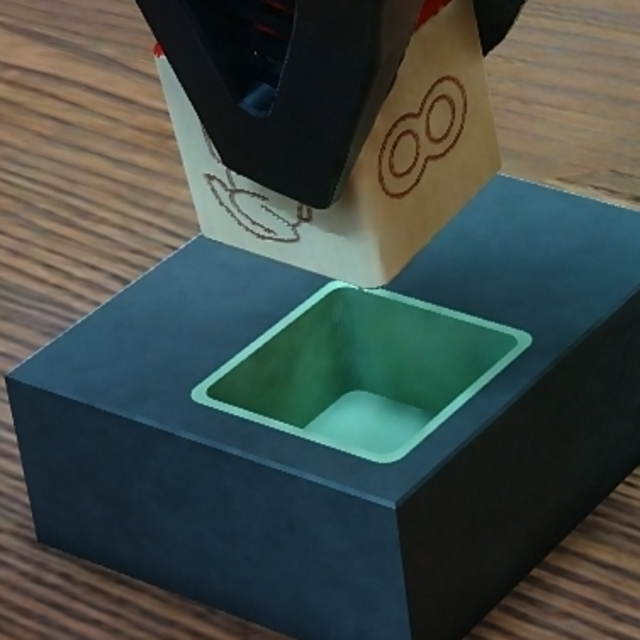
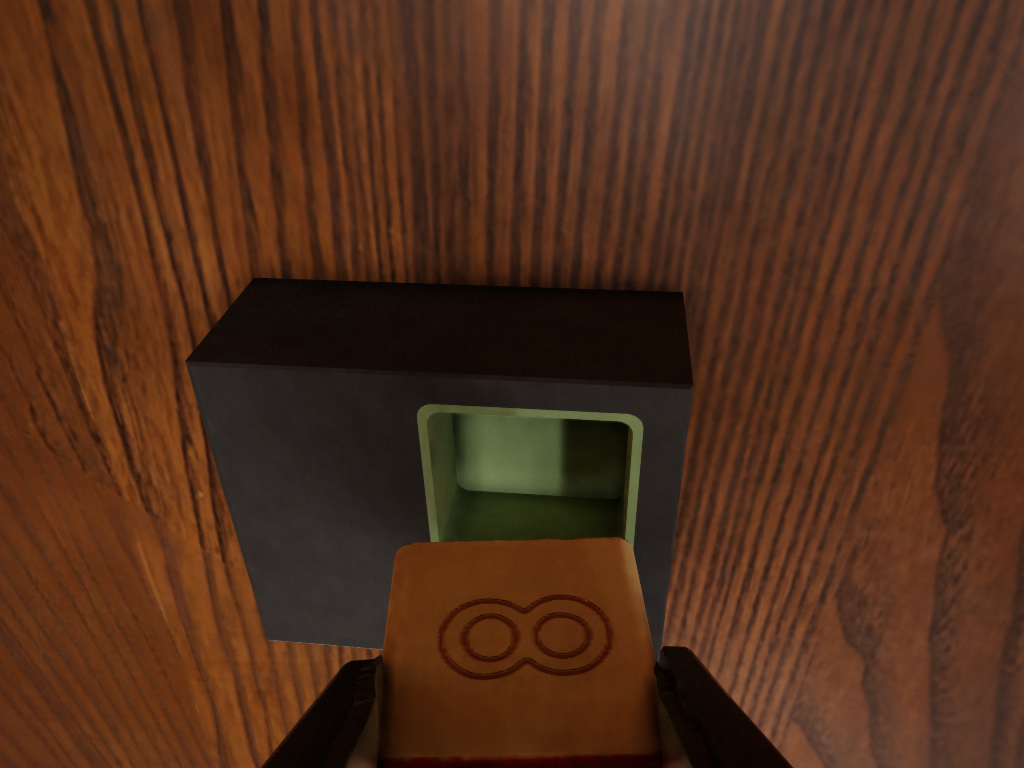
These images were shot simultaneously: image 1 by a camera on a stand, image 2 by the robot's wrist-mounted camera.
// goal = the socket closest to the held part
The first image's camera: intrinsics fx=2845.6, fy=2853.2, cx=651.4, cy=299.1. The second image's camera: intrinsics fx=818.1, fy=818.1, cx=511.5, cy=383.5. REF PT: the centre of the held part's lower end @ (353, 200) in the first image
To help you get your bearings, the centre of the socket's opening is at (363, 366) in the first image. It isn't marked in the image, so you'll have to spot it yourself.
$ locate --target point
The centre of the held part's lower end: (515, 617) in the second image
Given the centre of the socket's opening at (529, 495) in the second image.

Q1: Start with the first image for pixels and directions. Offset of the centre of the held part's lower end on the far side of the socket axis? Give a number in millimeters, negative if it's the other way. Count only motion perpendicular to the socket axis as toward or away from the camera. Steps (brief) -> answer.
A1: The first image: leading end at (353, 200), socket at (363, 366)
The second image: leading end at (515, 617), socket at (529, 495)
Let g be the gap along the axis, d the offset away from the first image's camera, and s the offset to the right in the first image
s ≈ 1.5 mm
In the first image it looks 21.9 mm out along the axis: 0.84 g + 0.54 d = 21.9
In the second image it looks 0.5 mm across the axis (right is positive): -0.68 d - 0.73 s = 0.5
Solving: g = 27.6 mm, d = -2.3 mm
=> -2.3

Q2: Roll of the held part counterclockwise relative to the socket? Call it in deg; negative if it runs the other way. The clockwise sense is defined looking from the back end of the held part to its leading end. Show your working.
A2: Across its leading end, its midline runs from (264, 173) to (446, 228)
Matched to the socket, that would run from (264, 174) to (446, 227)
So it's rolled about 1° clockwise
=> -1

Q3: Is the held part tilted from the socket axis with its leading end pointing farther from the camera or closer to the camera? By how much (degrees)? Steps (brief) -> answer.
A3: If it were straight, the held part would be seen about 61° from end-on
It's seen about 54° from end-on
Its back end leans 61 - 54 = 7° closer to the camera, so its leading end points farther from the camera
=> Farther, 7°
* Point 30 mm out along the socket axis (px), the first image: (339, 177)
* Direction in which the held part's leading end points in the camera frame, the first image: [0.11, 0.77, 0.63]
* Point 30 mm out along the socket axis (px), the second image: (507, 644)
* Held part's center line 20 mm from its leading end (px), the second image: (520, 754)
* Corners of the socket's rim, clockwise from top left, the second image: (425, 411), (633, 422), (622, 570), (440, 557)
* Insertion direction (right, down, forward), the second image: [0.12, -0.56, 0.82]
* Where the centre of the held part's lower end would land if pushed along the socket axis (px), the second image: (534, 483)
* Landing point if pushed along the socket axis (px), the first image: (374, 374)

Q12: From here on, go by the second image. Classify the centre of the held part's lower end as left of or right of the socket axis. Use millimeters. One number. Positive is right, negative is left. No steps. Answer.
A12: 0.5
